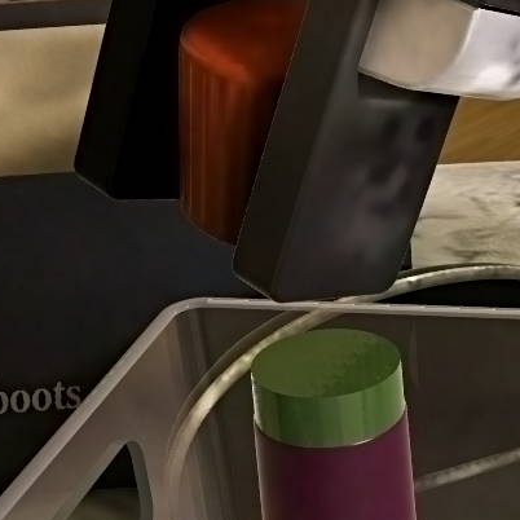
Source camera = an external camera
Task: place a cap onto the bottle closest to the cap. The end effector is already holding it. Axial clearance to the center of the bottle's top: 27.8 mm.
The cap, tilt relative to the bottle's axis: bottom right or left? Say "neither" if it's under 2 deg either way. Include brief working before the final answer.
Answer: Bottom at [280, 201]
20 mm back along its center line: [284, 48]
If it were straight, that would be at [263, 38]
The difference has a component of 20.0 px right
At about 8.82 px/mm, that's 20.0 / 8.82 = 2.3 mm
Its tail end leans asin(2.3 / 20) = 7° that way, so its bottom points left
So: left

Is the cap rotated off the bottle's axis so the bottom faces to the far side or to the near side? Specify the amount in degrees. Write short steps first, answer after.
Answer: If it were straight, the cap would be seen about 70° from end-on
It's seen about 59° from end-on
Its tail end leans 70 - 59 = 11° to the near side, so its bottom points to the far side
So: far side, 11 deg

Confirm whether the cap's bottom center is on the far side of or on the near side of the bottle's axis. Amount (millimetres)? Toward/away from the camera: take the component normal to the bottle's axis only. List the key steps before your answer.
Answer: Bottom at [280, 201], bottle at [325, 361]
Gap along the axis ≈ 27.8 mm
Pushed straight on, it lands at [300, 403]
Its miss has a component of 39.1 px to the near side
Scale that way ≈ 3.47 px/mm
Offset = 39.1 / 3.47 = 11.3 mm
So: near side, 11.3 mm

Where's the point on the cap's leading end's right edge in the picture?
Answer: [378, 202]

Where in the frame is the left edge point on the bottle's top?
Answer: [249, 368]

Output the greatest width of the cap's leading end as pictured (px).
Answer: 199 px

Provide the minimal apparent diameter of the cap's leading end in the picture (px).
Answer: 100 px

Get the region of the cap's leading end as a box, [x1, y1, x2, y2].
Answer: [179, 153, 378, 254]

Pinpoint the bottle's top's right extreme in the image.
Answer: [401, 353]

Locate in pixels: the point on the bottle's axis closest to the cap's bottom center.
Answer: [308, 168]

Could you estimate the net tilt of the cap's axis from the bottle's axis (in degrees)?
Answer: 12 deg
